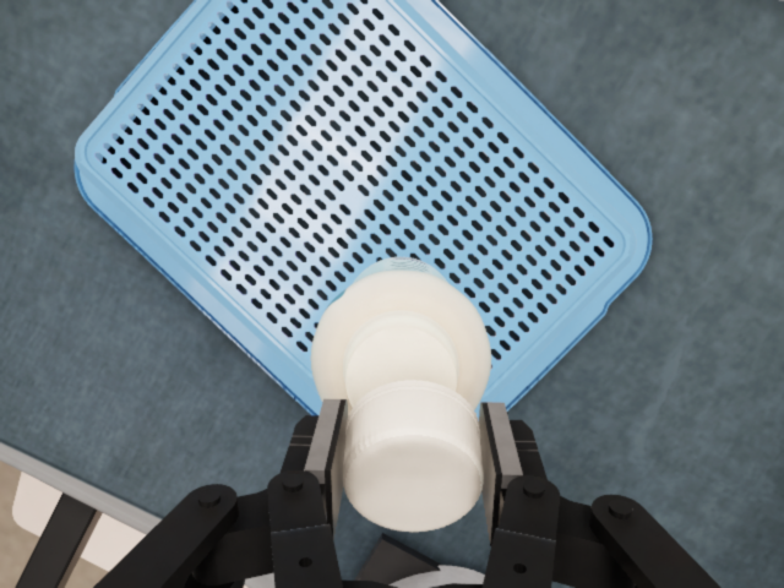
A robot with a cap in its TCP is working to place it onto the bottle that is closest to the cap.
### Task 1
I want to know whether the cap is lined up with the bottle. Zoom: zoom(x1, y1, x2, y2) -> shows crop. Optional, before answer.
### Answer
zoom(260, 230, 600, 570)
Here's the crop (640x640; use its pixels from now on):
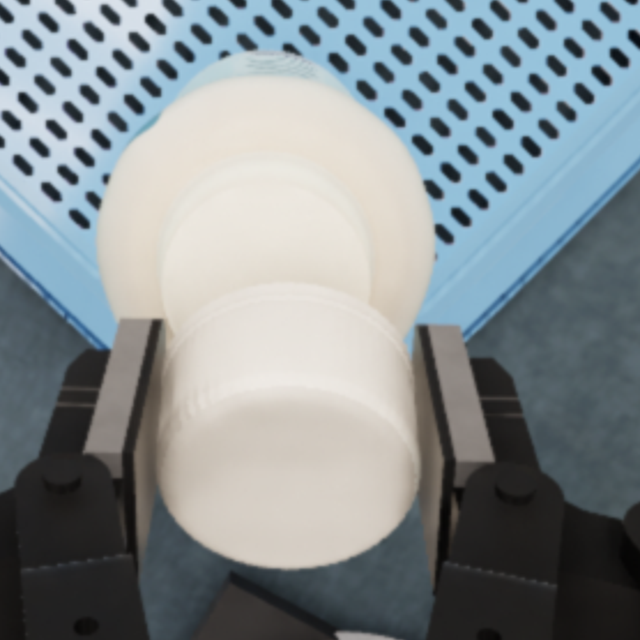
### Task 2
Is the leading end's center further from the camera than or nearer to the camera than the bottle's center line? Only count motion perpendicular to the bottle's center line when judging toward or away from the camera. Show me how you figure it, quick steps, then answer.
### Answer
Leading end at (287, 382), bottle at (265, 286)
Gap along the axis ≈ 9.5 mm
Pushed straight on, it lands at (286, 363)
Its miss has a component of 78.3 px further from the camera
Scale that way ≈ 5.89 px/mm
Offset = 78.3 / 5.89 = 13.3 mm
Answer: Further
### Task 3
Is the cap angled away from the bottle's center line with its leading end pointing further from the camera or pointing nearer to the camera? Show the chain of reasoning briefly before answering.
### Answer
If it were straight, the cap would be seen about 19° from end-on
It's seen about 42° from end-on
Its rear end leans 42 - 19 = 23° further from the camera, so its leading end points nearer to the camera
Answer: Nearer
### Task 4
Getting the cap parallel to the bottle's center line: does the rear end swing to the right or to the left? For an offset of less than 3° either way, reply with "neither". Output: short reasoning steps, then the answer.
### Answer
Leading end at (287, 382)
20 mm back along its center line: (287, 477)
If it were straight, that would be at (290, 428)
The difference has a component of 3.9 px to the left
At about 6.95 px/mm, that's 3.9 / 6.95 = 0.6 mm
Its rear end leans asin(0.6 / 20) = 2° that way, so its leading end points to the right
Answer: neither
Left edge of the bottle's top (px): (160, 289)
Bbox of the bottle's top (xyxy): [162, 182, 370, 386]
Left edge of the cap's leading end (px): (161, 384)
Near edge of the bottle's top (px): (261, 181)
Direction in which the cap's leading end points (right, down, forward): [0.02, -0.51, 0.86]
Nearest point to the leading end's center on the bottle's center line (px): (265, 301)
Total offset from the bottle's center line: 13.6 mm
